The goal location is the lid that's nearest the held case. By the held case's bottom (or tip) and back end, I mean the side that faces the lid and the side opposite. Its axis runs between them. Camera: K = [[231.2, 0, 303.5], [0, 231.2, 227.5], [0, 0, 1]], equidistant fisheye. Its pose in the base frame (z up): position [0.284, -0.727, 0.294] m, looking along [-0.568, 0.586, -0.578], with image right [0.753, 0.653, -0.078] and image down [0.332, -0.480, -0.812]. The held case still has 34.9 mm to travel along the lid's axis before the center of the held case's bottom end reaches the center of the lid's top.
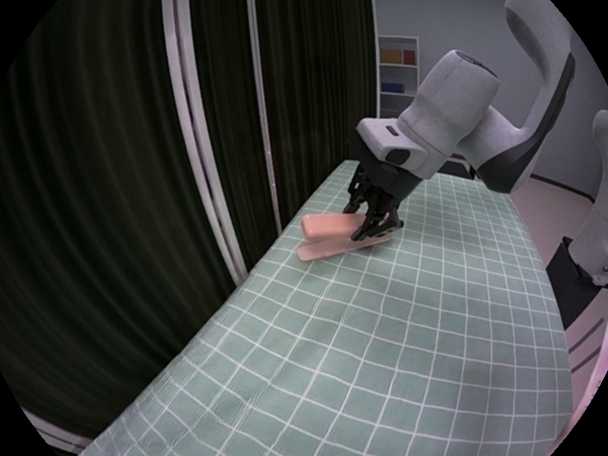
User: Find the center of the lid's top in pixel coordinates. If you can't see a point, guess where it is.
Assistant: (345, 241)

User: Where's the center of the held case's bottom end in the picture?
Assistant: (350, 228)

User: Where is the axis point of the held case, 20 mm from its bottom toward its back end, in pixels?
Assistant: (355, 222)

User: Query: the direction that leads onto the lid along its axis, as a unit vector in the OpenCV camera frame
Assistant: [0.08, 0.81, 0.58]

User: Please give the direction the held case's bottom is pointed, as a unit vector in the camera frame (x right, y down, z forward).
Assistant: [-0.27, 0.58, 0.77]

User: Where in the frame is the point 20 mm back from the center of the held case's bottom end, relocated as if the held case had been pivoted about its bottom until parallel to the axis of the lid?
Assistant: (350, 219)

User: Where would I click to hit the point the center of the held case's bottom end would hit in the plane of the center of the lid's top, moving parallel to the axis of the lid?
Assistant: (349, 242)

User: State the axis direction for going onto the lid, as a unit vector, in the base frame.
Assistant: [0.00, 0.00, -1.00]

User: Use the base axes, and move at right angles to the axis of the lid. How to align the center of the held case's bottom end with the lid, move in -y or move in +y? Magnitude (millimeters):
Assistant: Hard to tell from this view: probably between 9.0 mm -y and 2.0 mm +y. I'd look again from closer, or from another side.

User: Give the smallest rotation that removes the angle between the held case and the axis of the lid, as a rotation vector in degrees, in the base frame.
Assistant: [0, -26, 0]

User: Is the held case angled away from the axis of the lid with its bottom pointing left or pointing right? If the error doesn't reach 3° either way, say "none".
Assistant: left

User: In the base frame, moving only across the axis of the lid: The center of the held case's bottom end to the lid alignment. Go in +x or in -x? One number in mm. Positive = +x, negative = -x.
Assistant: -8.8

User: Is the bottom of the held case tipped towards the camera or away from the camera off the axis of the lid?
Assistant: away

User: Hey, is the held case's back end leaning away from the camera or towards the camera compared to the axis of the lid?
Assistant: towards

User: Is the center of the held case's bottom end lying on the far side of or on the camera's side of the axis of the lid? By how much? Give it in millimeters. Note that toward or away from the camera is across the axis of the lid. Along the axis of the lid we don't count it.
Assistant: Hard to tell from this view: somewhere between 11.0 mm to the camera's side and 2.0 mm to the far side. I'd look again from closer, or from another side.
